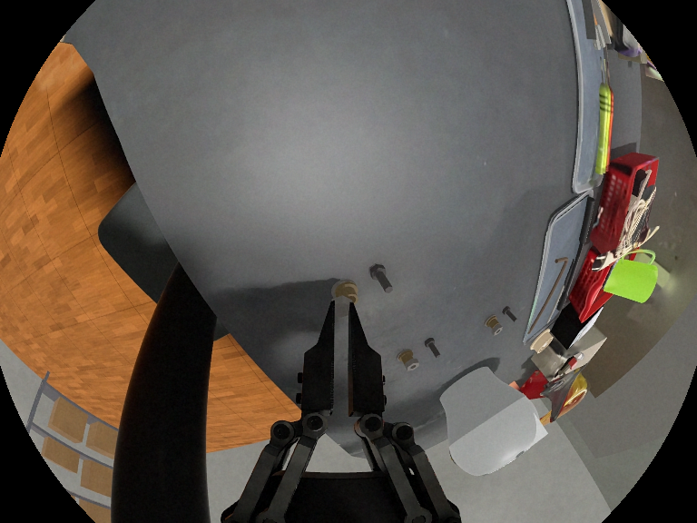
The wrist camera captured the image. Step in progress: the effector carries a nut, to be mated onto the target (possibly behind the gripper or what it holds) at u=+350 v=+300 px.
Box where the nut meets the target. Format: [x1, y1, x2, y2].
[300, 260, 400, 360]
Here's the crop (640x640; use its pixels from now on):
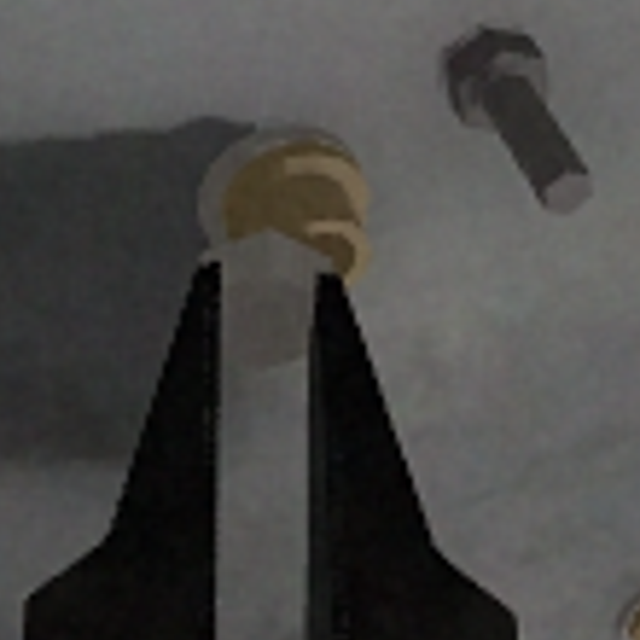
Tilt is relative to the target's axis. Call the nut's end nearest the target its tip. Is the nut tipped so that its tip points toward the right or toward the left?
Its tip points toward the right.
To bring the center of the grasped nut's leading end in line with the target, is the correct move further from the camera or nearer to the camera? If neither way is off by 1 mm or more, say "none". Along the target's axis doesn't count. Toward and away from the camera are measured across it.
further
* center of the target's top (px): (318, 262)
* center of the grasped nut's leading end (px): (264, 280)
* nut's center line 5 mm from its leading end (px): (264, 323)
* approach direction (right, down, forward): [-0.27, -0.53, 0.80]
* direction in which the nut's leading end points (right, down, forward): [-0.03, -0.62, 0.79]
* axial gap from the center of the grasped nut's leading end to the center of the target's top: 3 mm
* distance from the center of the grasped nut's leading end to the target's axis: 6 mm
